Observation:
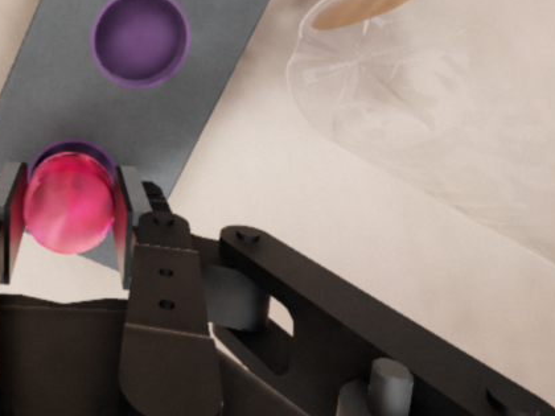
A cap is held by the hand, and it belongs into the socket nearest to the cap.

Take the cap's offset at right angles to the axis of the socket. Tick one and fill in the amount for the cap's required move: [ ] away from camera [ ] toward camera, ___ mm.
Away from camera, 2.0 mm
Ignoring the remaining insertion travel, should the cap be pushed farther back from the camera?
Yes.
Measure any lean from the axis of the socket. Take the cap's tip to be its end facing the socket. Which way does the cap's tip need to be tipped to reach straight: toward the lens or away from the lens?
Toward the lens, by 3°.
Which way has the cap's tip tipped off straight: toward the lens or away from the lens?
Away from the lens, by 3°.
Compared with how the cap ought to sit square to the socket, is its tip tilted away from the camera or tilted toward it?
Away from the camera
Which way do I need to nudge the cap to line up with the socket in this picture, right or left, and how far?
Right, 0.8 mm
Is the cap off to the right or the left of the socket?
It's off to the left.
